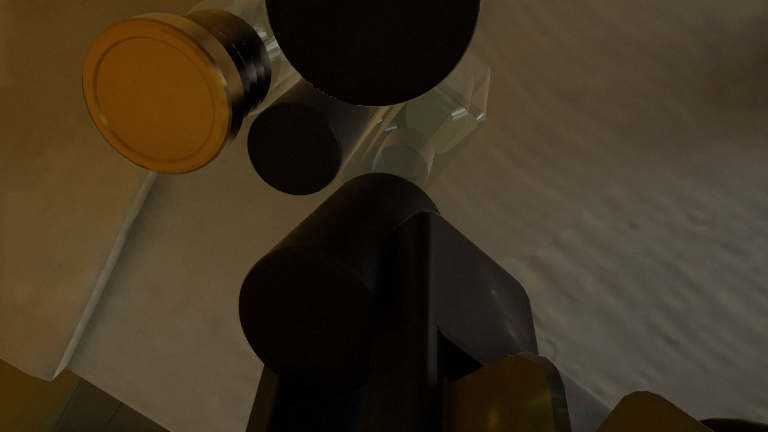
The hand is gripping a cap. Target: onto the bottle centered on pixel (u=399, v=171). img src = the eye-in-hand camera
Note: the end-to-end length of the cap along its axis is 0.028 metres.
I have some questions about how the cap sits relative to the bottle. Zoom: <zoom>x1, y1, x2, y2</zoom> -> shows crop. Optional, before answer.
<zoom>130, 20, 510, 400</zoom>
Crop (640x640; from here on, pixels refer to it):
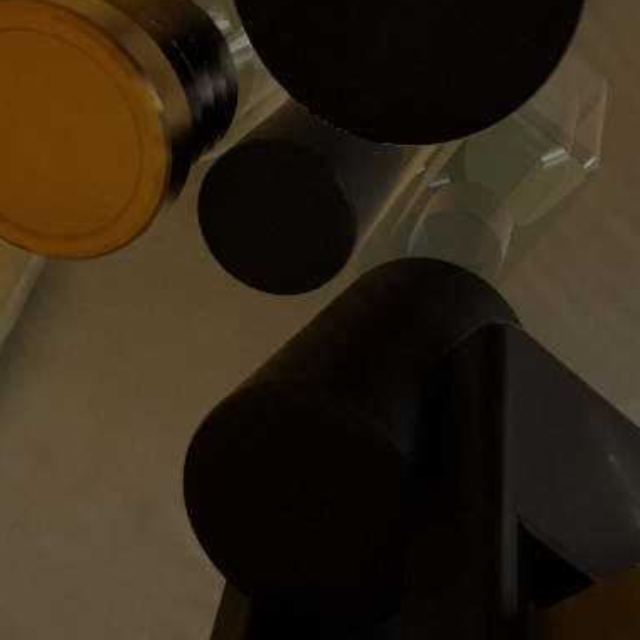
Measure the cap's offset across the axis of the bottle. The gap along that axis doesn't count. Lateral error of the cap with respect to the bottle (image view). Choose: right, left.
Right
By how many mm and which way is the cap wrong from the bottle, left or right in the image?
1.4 mm right
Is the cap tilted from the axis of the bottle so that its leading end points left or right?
Right
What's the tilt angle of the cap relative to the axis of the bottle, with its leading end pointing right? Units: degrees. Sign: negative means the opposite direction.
8
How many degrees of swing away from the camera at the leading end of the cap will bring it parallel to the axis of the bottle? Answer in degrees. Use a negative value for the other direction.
-1
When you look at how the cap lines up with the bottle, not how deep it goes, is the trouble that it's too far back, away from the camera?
No
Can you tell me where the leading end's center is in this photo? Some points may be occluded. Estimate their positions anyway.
(427, 357)
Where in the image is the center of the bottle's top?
(454, 254)
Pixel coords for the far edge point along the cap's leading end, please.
(394, 439)
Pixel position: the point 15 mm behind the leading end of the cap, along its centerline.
(369, 433)
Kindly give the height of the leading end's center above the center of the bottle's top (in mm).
41.6
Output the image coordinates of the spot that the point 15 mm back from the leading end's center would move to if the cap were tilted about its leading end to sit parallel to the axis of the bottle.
(393, 446)
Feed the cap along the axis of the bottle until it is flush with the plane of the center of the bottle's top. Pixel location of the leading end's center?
(487, 203)
